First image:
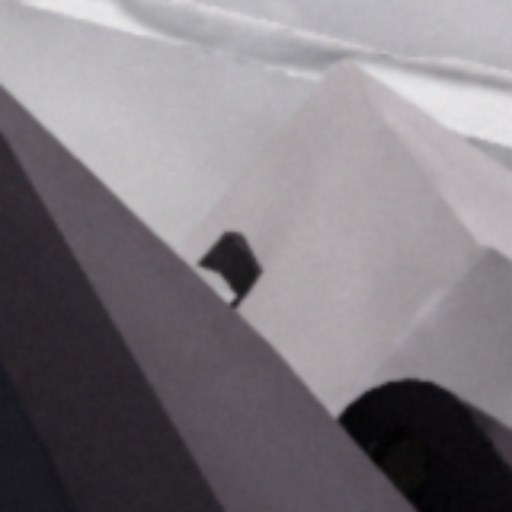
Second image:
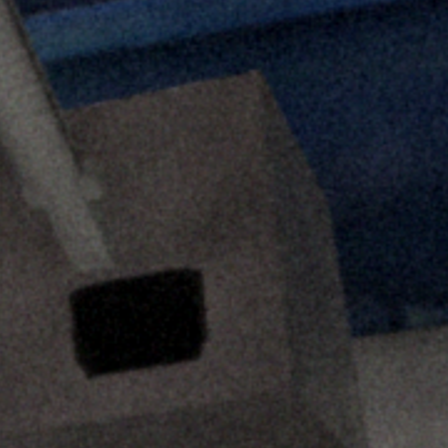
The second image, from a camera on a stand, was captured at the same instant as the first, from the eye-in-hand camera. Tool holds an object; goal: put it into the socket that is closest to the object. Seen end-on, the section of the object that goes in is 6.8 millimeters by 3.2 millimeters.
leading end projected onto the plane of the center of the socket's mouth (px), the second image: [106, 268]
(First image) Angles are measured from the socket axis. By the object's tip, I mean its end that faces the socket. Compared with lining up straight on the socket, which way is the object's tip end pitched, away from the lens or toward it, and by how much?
Away from the lens, 22°
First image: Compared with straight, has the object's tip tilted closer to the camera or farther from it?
Farther from the camera.
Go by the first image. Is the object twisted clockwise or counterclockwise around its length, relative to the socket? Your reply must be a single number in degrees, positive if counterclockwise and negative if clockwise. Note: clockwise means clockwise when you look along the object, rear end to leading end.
-2
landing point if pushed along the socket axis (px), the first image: [239, 316]
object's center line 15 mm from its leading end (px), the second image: [42, 142]
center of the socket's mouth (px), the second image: [138, 322]
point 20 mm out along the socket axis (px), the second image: [63, 254]
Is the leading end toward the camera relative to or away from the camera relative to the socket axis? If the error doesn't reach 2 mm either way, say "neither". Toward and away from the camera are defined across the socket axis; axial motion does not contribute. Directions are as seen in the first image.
toward
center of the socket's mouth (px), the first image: [199, 303]
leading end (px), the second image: [96, 259]
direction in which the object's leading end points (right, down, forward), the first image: [0.68, 0.26, 0.69]
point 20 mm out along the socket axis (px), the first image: [18, 192]
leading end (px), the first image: [213, 300]
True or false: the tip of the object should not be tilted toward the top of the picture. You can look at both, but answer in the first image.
True
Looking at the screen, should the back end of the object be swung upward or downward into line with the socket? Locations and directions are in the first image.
upward
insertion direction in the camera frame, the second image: [0.24, 0.23, 0.94]
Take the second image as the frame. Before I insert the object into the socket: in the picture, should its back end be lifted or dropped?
Dropped
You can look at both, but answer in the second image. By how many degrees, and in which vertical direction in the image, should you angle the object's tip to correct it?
24° up
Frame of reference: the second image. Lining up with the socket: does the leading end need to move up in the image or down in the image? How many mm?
down, 5.6 mm
